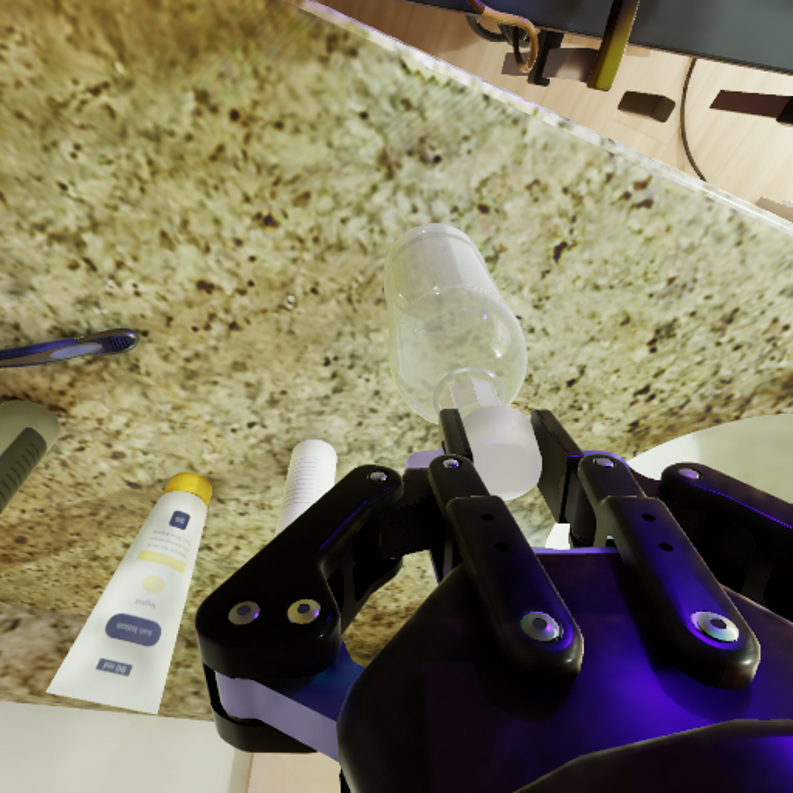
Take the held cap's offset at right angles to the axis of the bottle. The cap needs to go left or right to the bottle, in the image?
Left

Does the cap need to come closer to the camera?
Yes.

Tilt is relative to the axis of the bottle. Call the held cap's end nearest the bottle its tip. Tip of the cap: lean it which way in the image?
Left

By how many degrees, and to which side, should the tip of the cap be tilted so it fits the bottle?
4° to the left

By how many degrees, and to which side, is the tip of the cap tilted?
4° to the right
